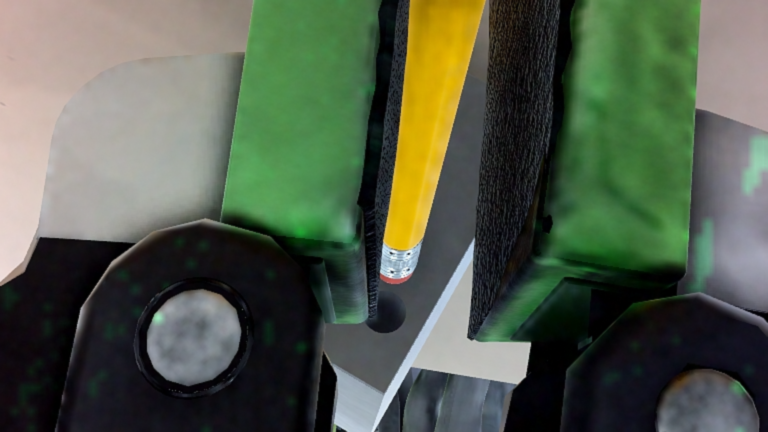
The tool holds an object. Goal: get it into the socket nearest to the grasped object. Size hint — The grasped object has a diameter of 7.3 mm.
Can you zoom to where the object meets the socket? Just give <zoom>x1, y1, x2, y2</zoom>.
<zoom>290, 180, 460, 350</zoom>
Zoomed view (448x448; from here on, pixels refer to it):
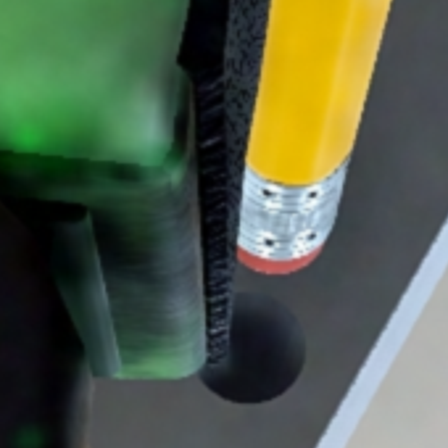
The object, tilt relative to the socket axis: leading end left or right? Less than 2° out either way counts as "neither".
neither
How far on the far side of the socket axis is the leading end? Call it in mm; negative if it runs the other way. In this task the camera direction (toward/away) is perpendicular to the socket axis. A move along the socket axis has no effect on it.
2.0
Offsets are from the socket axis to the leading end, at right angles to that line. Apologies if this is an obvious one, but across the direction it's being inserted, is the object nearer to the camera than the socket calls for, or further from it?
further
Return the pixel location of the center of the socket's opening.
x=247, y=347
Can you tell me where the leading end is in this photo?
x=274, y=230
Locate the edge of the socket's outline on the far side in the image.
x=260, y=293
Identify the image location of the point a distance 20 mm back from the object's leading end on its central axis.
x=298, y=106
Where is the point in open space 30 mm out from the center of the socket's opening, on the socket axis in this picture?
x=285, y=194
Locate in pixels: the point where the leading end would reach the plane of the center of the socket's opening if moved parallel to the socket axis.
x=252, y=320
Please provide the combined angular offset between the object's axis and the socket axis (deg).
1°
